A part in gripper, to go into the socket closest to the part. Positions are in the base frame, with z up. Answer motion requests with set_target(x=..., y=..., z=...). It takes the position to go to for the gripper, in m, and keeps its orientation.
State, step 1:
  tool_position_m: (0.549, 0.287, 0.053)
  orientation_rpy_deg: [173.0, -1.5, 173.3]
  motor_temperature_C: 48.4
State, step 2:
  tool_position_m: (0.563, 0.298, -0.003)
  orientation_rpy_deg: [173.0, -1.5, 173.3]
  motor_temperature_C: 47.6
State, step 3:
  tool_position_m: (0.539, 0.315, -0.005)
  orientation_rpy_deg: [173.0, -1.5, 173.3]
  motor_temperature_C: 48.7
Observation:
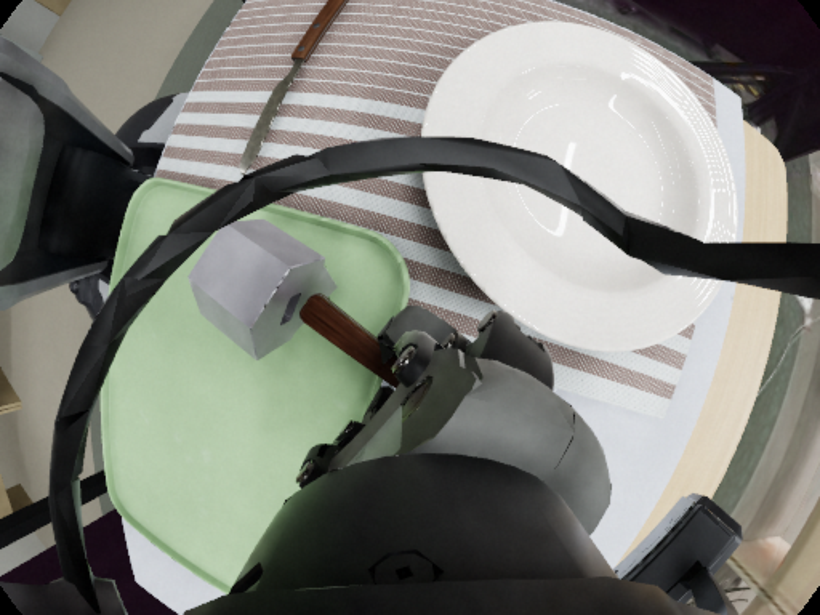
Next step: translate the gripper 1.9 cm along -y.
set_target(x=0.539, y=0.296, z=-0.005)
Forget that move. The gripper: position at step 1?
(0.549, 0.287, 0.053)
